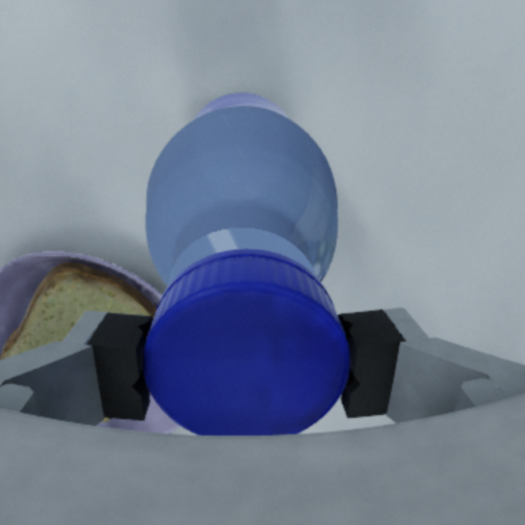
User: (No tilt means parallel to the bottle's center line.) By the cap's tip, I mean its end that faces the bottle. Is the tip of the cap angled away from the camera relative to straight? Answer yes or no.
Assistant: yes
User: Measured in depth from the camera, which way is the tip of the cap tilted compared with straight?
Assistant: Away from the camera
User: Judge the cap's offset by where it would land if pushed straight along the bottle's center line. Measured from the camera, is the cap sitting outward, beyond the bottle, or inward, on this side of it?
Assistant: Outward
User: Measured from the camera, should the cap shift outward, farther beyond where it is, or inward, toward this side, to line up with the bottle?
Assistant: Inward
